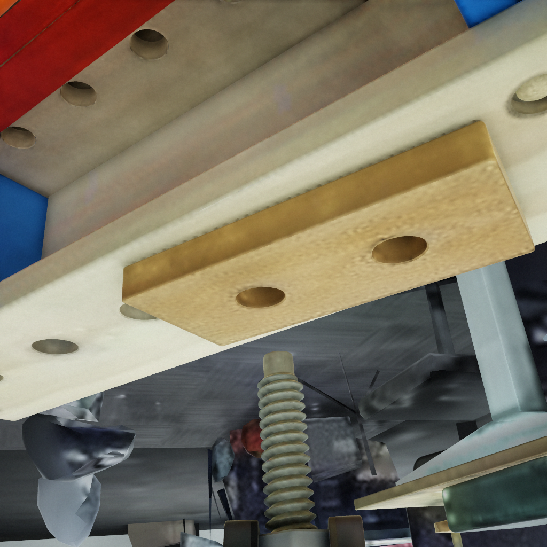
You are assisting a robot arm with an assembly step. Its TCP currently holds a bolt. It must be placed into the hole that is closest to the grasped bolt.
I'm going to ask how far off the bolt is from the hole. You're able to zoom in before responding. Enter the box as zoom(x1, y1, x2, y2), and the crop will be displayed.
zoom(110, 247, 410, 547)
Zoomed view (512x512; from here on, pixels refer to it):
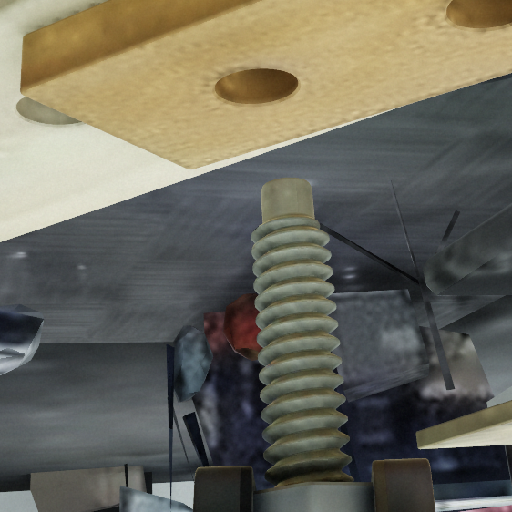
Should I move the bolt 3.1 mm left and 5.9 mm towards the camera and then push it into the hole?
Not yet. Swing the bolt's back end 4° away from the camera, pivoting on its leading end. Then make that move, and guide it straight in.
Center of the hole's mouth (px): (256, 88)
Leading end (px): (286, 186)
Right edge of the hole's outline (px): (298, 85)
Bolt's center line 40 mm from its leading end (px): (309, 485)
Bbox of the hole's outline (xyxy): [215, 69, 298, 105]
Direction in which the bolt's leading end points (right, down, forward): [-0.07, -0.85, 0.53]
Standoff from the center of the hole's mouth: 13.2 mm
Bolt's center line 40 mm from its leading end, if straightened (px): (312, 487)
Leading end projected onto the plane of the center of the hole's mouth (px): (278, 103)
